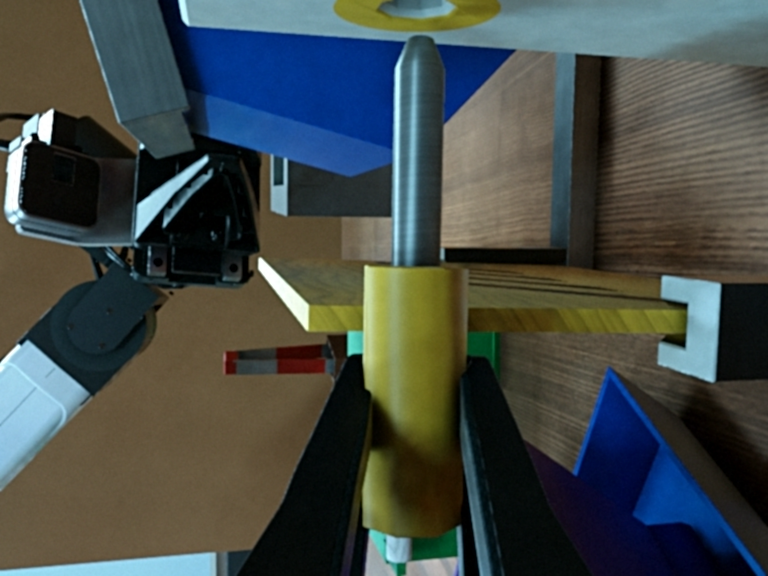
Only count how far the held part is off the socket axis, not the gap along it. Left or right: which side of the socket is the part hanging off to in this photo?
right
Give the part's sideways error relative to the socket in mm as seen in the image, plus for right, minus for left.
+0.7 mm
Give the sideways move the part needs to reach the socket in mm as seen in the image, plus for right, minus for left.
-0.7 mm
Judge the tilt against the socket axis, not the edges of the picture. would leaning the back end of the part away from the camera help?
yes
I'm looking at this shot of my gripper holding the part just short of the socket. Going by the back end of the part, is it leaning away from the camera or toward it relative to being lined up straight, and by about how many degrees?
Toward the camera, 2°
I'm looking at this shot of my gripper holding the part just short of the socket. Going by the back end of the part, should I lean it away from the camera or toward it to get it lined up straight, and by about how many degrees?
Away from the camera, 2°
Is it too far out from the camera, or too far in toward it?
Too far out from the camera, 2.0 mm.
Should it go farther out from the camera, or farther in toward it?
Farther in toward the camera, 2.0 mm.
